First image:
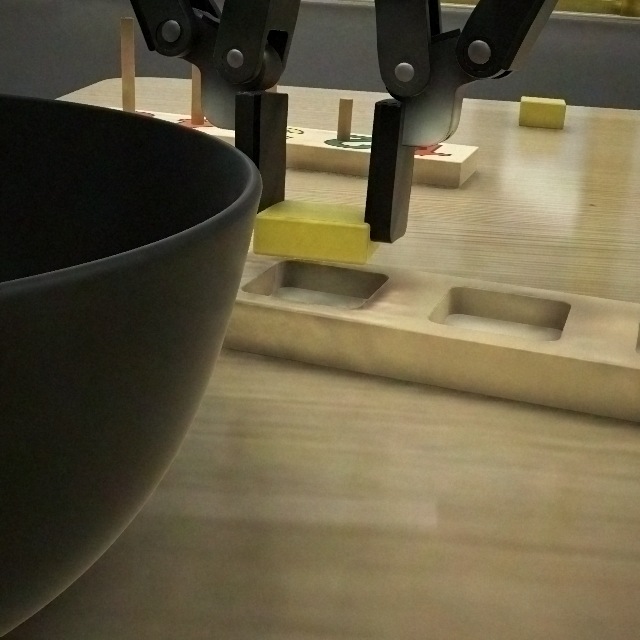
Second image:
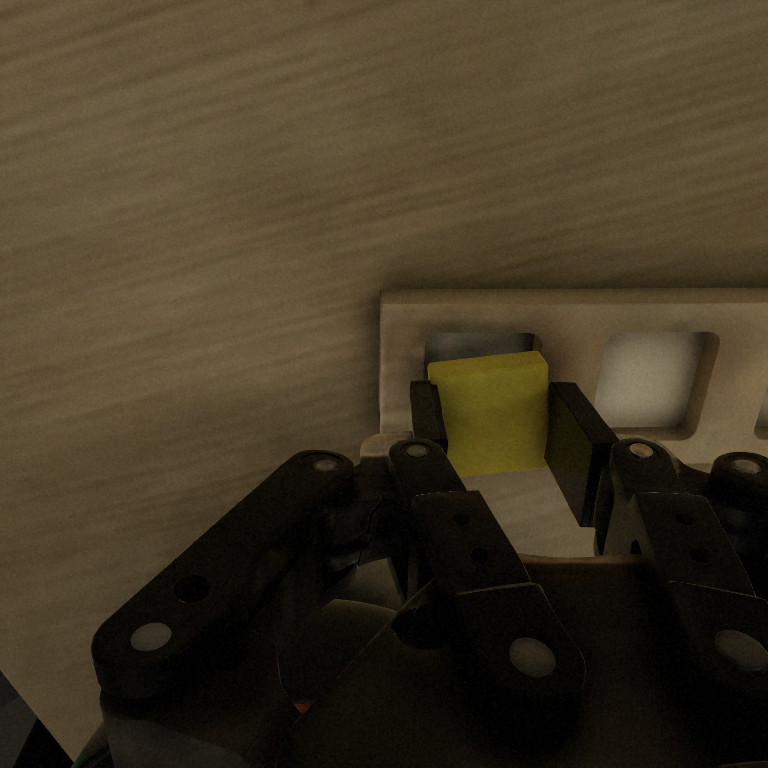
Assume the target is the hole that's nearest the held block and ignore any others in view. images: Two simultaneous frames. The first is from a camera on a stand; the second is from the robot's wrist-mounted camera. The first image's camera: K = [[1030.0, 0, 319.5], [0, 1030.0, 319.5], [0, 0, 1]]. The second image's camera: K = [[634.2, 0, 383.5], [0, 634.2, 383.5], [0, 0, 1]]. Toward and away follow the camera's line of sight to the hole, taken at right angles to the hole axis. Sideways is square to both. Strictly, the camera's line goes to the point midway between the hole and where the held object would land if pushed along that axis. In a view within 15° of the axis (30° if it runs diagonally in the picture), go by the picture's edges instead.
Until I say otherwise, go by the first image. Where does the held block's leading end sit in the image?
(319, 250)
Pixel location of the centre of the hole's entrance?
(317, 282)
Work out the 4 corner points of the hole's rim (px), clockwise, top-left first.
(236, 290), (284, 258), (392, 275), (356, 310)
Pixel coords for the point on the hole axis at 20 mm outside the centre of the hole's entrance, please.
(321, 212)
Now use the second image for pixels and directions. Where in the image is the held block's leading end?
(485, 407)
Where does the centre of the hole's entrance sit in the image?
(479, 390)
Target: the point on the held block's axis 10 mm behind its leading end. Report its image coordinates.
(491, 422)
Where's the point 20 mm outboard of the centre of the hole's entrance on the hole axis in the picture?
(492, 425)
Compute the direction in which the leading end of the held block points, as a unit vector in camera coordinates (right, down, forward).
[-0.02, -0.39, 0.92]
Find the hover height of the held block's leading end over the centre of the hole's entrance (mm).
9.4
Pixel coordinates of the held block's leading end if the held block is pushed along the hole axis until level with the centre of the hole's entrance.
(479, 391)
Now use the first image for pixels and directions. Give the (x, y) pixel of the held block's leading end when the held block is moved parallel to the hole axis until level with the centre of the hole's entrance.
(317, 282)
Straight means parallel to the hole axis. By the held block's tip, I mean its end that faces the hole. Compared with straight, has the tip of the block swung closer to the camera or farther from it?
closer
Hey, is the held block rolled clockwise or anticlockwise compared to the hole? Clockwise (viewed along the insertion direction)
Anticlockwise
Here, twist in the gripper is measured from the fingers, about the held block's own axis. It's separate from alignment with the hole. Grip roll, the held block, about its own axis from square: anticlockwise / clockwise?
Anticlockwise
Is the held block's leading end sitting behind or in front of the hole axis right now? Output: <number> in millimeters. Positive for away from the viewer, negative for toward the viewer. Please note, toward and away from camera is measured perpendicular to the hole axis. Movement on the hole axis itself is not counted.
-0.3
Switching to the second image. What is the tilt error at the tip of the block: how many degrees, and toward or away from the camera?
4° away from the camera
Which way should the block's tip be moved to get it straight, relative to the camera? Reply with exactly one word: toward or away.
toward
